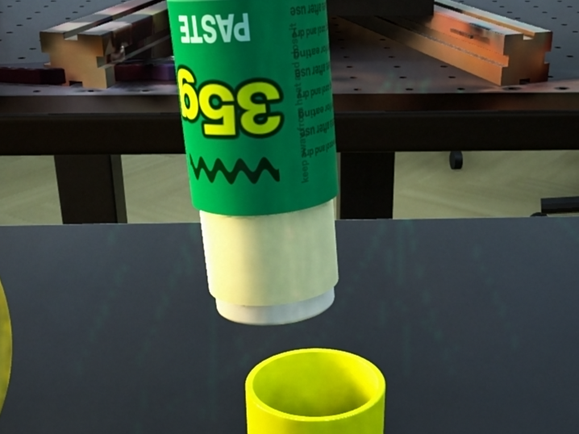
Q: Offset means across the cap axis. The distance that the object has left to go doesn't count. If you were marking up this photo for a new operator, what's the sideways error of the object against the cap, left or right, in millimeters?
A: Left, 8 mm

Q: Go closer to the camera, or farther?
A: Closer.

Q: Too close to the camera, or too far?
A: Too far.

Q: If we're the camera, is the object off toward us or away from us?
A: away from us

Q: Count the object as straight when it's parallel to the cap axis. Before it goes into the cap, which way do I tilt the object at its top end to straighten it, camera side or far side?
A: Camera side

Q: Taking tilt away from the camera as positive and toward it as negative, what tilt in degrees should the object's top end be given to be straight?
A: -6°

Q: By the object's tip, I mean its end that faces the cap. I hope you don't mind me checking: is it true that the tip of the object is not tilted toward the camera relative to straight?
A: No

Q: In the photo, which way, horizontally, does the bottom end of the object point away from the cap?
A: Right
